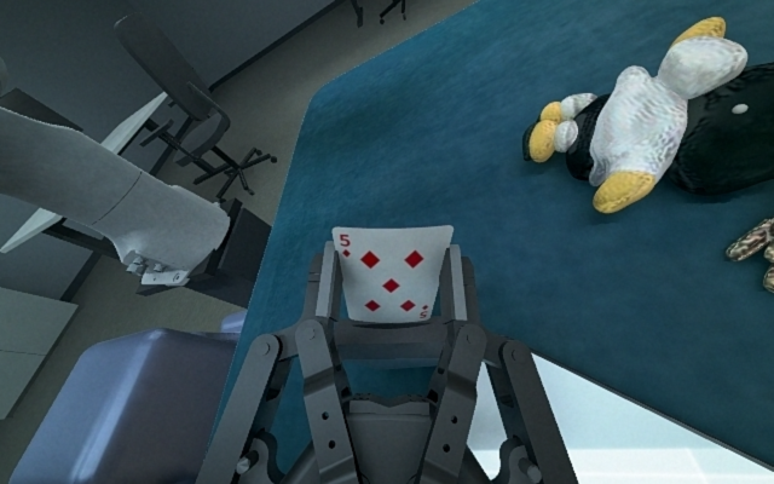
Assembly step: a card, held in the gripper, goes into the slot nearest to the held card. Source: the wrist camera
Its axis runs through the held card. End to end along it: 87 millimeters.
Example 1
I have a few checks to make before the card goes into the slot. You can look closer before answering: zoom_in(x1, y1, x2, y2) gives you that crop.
zoom_in(300, 220, 440, 360)
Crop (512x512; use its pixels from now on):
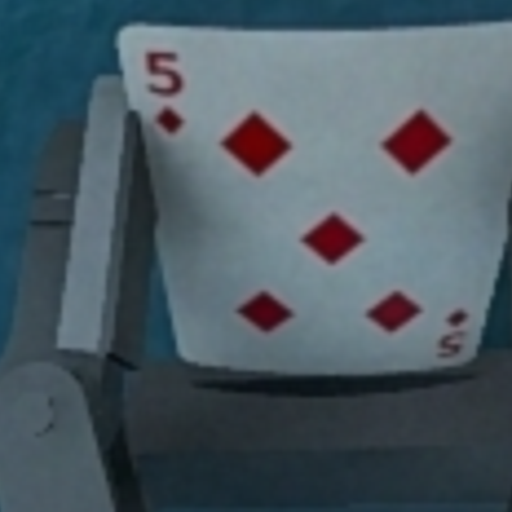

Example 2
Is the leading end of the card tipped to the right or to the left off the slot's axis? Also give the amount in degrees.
4° left

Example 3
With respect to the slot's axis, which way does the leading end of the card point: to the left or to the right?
Left

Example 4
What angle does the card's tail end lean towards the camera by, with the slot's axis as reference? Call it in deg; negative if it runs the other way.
0

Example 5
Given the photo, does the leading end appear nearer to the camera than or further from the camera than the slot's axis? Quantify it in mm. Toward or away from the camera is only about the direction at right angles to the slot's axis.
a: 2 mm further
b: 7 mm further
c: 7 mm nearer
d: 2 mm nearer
a

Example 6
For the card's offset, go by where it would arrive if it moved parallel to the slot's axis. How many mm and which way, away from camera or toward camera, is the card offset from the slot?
2 mm away from the camera.

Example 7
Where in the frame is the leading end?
(327, 367)

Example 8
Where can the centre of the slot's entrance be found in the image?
(336, 386)

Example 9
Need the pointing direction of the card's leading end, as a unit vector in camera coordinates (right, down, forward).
[-0.01, 0.70, 0.71]

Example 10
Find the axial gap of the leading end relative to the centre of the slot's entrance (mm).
3

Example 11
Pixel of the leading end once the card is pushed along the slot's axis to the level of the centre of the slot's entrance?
(328, 375)

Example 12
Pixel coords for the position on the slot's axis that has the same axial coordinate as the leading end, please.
(335, 378)
